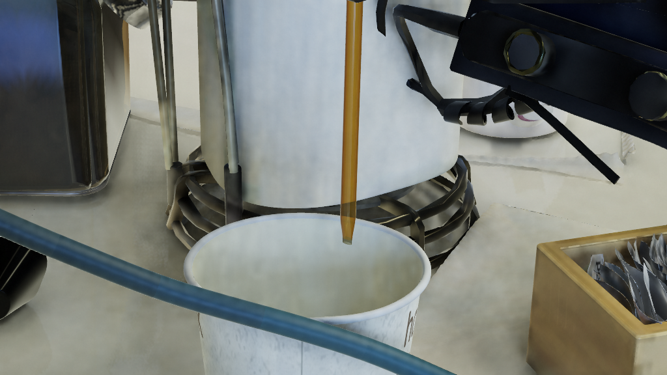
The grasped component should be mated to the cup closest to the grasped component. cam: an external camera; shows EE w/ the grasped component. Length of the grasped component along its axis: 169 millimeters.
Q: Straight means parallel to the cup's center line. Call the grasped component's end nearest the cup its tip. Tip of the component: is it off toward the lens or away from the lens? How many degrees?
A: Away from the lens, 2°
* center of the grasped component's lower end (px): (347, 243)
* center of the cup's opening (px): (307, 263)
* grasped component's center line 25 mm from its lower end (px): (349, 180)
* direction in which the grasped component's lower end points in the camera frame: [-0.02, 0.90, 0.43]
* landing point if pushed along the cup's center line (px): (346, 264)
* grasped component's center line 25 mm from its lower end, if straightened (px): (349, 179)
